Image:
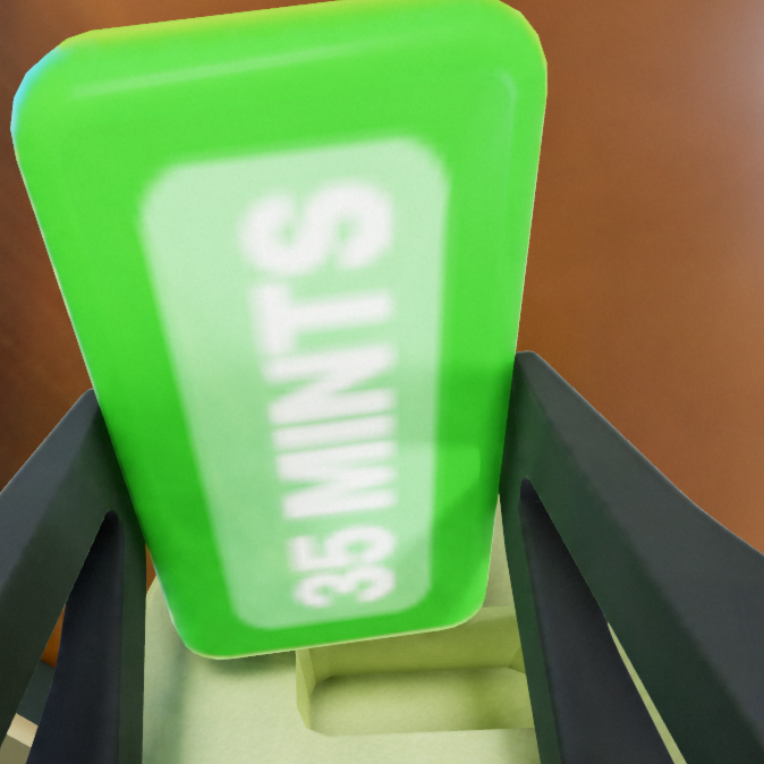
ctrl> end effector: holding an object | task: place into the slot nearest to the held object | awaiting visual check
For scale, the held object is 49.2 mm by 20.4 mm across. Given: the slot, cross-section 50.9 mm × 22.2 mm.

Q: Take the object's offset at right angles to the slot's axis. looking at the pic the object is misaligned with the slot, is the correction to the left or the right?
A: to the right

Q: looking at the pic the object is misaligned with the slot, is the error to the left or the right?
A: to the left

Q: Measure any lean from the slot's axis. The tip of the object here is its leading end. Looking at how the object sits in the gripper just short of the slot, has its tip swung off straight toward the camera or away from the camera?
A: Its tip has swung 19° toward the camera.

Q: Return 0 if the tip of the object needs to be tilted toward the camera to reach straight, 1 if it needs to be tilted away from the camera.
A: 1

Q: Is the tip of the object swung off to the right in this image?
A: Yes.

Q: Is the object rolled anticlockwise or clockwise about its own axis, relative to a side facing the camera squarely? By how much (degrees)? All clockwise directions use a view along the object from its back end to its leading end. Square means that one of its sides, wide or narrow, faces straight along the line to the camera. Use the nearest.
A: Anticlockwise, 3°

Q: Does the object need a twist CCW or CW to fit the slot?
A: It needs a 6° twist CW.

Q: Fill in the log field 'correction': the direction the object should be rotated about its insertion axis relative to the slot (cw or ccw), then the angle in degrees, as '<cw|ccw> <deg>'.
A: cw 6

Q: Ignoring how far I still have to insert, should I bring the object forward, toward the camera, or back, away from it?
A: I should bring it forward.

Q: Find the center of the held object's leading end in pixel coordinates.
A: [329, 609]

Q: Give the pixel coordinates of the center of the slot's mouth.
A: [439, 668]

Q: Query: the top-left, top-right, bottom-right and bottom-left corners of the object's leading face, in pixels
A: [203, 589], [443, 557], [470, 632], [202, 668]

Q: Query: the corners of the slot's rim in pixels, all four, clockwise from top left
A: [295, 617], [572, 602], [600, 724], [297, 737]

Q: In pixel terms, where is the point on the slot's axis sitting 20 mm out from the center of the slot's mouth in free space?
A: [451, 626]

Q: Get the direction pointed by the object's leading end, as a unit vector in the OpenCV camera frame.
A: [0.09, 0.74, 0.67]

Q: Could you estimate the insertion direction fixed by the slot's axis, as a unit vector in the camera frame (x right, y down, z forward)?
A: [0.07, 0.48, 0.88]

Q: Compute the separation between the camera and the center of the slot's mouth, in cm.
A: 12.7 cm

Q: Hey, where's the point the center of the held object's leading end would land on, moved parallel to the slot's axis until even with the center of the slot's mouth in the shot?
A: [332, 635]

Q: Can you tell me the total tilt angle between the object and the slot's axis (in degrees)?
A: 19°
